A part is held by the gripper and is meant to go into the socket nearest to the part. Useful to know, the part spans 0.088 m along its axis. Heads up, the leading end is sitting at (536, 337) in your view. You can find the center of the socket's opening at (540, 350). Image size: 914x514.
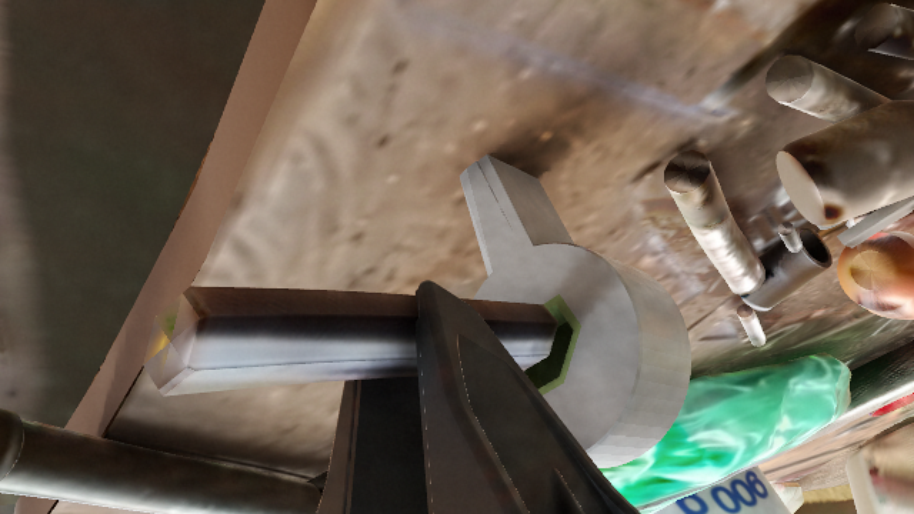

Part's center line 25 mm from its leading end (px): (467, 338)
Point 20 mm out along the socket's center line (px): (480, 337)
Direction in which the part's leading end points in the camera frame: [0.59, 0.07, 0.80]
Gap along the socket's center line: 2.2 mm
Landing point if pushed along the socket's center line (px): (542, 339)
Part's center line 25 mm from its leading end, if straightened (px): (458, 319)
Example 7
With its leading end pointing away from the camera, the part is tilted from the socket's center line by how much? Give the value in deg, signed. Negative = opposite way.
6
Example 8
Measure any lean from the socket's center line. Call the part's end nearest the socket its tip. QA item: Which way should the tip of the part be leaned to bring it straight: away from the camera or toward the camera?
The tip should be leaned 6° toward the camera.
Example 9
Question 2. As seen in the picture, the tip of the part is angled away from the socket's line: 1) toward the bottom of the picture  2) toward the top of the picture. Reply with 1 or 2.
2
